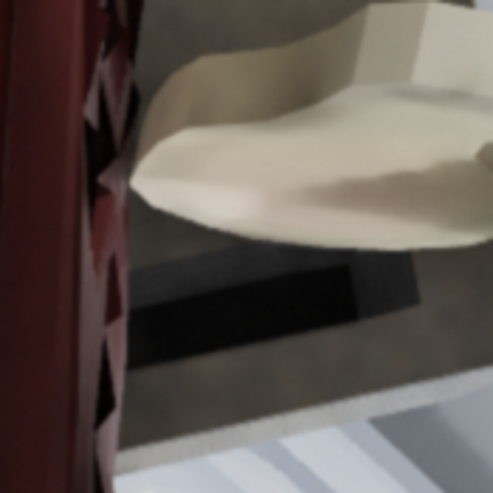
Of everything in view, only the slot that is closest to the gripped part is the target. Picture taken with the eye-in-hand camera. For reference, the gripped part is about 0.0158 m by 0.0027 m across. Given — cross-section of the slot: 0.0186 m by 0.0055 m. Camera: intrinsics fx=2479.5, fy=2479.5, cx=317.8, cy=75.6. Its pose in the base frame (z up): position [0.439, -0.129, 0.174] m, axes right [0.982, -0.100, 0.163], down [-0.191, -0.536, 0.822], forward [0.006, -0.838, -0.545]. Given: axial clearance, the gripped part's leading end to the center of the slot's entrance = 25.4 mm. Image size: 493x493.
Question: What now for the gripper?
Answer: Roll the gripped part 19° counterclockwise, as seen from its tail end. Then guide it straight in.

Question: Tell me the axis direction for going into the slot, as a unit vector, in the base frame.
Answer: [-0.16, -0.91, -0.38]

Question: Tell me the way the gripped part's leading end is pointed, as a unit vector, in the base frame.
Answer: [-0.16, -0.91, -0.38]

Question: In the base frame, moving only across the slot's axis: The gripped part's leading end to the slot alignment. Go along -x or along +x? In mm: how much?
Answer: +x, 0.2 mm

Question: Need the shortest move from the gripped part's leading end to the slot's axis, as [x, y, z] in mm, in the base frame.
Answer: [0.2, -0.2, 0.3]

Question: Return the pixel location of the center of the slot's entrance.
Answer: (251, 292)

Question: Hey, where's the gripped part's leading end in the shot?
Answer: (305, 216)

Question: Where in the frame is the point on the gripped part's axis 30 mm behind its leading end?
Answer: (414, 74)

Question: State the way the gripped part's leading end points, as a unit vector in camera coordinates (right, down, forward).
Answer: [-0.12, 0.21, 0.97]

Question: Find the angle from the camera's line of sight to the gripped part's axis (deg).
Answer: 11°

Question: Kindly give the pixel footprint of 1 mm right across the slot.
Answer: 18.3

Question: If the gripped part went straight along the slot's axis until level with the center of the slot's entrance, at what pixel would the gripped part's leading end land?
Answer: (245, 287)
